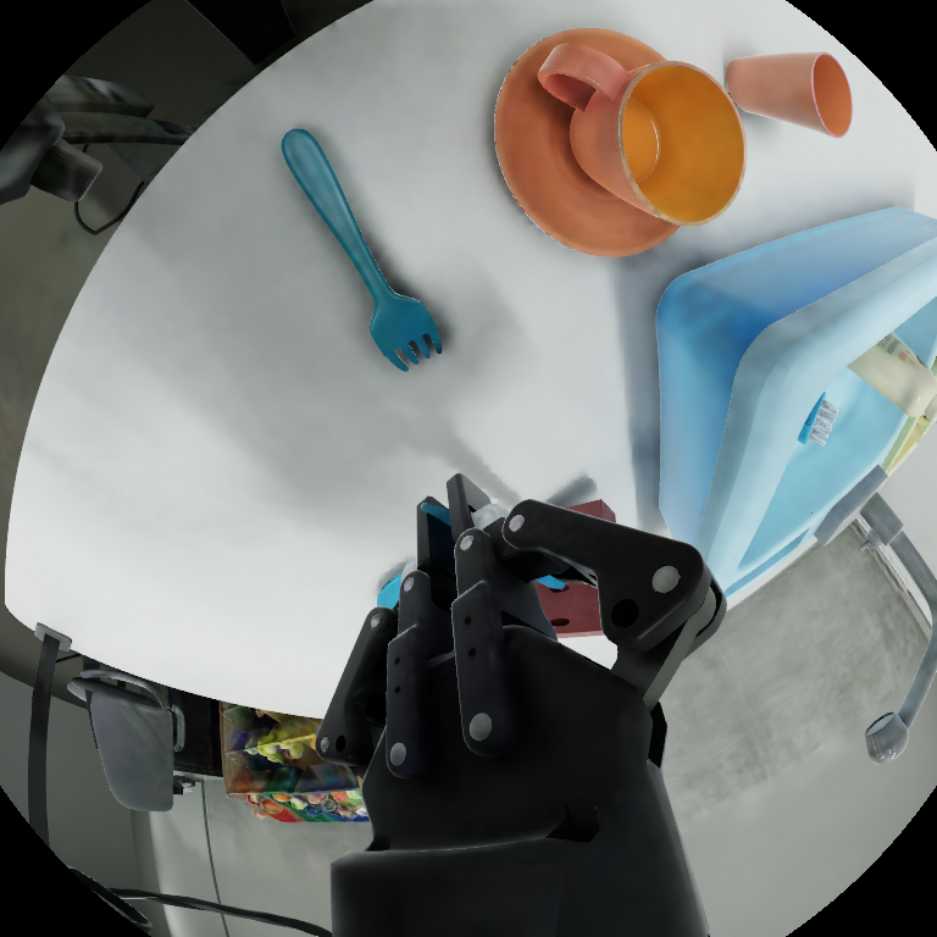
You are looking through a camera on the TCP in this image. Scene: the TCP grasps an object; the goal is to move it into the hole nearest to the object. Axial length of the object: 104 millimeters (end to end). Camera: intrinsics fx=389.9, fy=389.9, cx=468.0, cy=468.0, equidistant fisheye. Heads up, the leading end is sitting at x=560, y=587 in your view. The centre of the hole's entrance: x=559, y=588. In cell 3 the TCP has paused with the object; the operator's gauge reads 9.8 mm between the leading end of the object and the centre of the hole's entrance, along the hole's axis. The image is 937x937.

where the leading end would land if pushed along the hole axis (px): x=568, y=590
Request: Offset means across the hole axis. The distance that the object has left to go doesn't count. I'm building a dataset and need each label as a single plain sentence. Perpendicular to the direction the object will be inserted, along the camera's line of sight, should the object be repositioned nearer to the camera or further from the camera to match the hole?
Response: It should be repositioned further from the camera.
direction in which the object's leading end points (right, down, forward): [0.63, 0.51, 0.59]
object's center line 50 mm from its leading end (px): x=511, y=555
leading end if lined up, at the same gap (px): x=551, y=585
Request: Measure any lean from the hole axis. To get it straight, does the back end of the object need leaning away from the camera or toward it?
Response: Toward the camera
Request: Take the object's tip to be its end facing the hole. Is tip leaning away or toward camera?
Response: toward
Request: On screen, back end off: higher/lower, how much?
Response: Higher, 5°
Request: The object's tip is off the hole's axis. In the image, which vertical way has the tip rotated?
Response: Down
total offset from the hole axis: 6 mm
